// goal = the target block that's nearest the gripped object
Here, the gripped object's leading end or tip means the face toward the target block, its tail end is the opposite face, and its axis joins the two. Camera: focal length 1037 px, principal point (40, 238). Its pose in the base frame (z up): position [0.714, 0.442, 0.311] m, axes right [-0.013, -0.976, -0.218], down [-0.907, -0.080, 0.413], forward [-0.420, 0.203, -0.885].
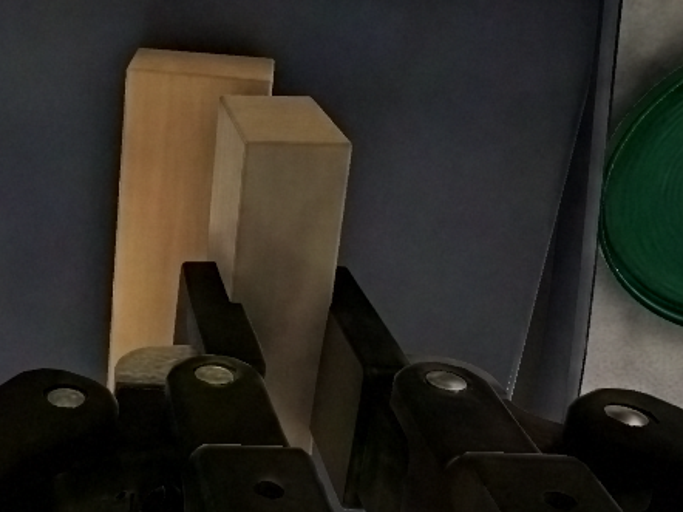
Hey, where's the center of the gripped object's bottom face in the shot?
(244, 309)
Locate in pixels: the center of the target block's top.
(180, 268)
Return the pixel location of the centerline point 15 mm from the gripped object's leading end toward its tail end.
(260, 351)
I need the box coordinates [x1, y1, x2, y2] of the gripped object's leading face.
[187, 93, 312, 492]
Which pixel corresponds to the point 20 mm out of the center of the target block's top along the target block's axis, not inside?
(169, 320)
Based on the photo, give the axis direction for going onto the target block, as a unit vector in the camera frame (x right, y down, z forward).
[0.22, -0.41, 0.88]
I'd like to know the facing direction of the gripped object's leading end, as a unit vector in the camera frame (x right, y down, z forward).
[0.02, -0.38, 0.92]
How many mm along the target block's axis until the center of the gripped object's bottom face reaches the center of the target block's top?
15.6 mm
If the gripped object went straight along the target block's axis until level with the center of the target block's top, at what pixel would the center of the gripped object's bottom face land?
(248, 269)
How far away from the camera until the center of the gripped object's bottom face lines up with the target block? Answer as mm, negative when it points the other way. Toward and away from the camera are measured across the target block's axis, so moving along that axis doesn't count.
2.1
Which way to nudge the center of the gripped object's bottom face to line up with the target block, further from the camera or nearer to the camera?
further
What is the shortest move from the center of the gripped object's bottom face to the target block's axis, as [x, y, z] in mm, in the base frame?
[-1.1, 12.4, 0.0]
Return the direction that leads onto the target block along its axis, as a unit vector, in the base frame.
[0.00, 0.00, -1.00]
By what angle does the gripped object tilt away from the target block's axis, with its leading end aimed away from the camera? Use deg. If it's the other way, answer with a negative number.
3
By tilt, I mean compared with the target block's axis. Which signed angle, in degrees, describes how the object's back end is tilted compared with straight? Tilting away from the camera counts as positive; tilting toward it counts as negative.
-3°
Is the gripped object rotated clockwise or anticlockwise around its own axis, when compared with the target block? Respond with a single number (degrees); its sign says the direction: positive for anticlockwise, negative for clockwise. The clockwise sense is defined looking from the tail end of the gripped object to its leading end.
1
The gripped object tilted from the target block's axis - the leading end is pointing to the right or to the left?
left
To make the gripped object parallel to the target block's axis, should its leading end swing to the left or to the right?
right
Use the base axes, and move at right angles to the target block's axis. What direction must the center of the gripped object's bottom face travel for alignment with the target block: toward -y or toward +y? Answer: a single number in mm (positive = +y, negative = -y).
12.4
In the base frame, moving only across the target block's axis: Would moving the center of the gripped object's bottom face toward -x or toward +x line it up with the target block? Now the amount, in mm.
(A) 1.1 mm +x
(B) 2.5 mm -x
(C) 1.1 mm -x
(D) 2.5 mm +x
C
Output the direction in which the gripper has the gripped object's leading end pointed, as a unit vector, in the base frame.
[-0.04, 0.20, -0.98]
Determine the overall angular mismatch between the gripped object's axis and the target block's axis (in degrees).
12°
